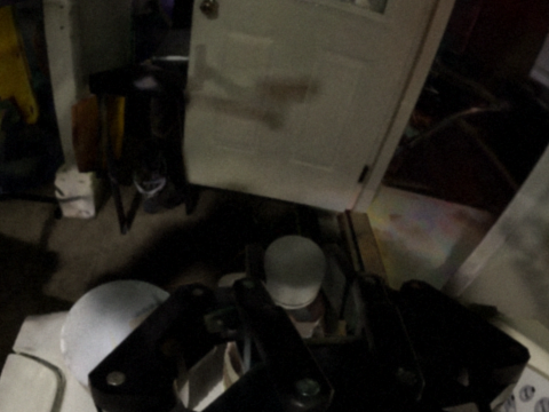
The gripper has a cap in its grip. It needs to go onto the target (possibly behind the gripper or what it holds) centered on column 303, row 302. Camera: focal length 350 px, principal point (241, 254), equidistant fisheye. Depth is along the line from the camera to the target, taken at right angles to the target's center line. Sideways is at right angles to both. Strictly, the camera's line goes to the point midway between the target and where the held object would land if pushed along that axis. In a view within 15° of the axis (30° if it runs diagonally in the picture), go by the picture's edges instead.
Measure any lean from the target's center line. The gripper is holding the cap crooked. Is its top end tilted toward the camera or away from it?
toward

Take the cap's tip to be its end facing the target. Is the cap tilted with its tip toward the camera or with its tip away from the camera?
It's tilted 9° with its tip away from the camera.

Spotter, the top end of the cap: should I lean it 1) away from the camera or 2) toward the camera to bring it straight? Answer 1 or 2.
1

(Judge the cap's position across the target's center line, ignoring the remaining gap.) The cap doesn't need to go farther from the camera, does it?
No, it doesn't.

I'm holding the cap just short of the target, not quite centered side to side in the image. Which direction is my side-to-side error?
Leftward.

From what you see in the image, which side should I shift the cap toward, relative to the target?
The right

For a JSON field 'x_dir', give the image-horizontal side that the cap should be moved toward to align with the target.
right
